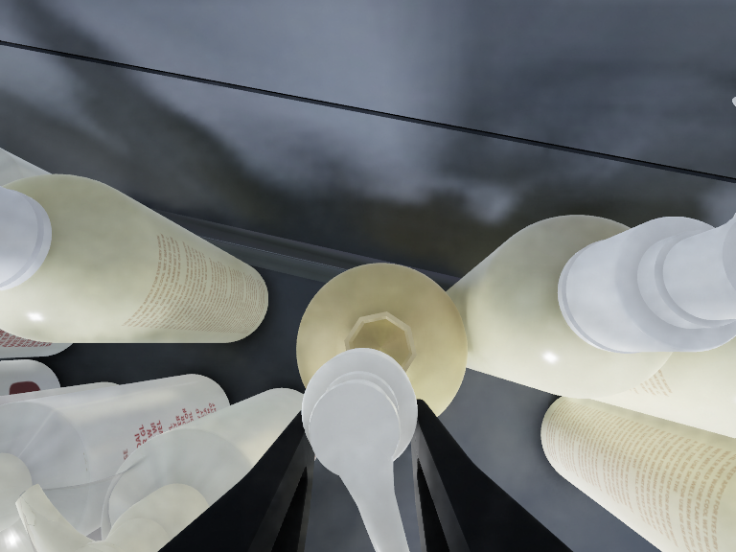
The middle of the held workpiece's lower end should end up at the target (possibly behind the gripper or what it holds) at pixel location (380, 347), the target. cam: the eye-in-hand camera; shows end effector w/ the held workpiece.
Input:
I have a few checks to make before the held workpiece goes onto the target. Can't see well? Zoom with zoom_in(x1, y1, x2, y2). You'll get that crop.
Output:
zoom_in(250, 232, 570, 552)
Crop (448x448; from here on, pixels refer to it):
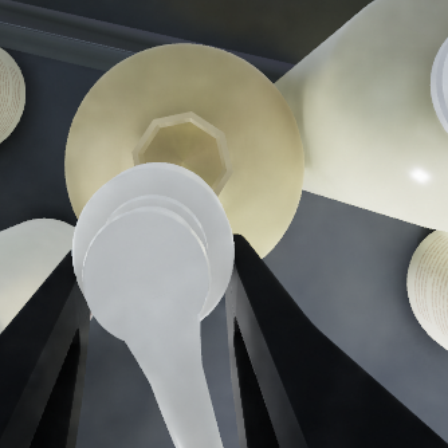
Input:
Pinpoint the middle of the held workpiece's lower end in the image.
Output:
(157, 232)
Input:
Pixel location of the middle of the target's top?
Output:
(181, 162)
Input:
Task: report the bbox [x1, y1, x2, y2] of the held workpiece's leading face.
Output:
[88, 162, 227, 306]
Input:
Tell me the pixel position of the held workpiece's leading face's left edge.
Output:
(88, 232)
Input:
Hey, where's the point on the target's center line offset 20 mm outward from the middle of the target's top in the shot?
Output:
(180, 163)
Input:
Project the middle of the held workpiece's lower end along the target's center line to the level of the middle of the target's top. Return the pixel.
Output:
(160, 226)
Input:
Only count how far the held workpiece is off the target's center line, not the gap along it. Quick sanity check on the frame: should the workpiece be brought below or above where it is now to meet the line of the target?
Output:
Above
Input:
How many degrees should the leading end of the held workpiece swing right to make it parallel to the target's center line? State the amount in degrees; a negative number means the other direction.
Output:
+1
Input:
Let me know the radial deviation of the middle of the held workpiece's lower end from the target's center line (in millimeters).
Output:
15.4 mm
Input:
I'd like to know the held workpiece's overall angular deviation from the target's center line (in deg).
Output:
1°
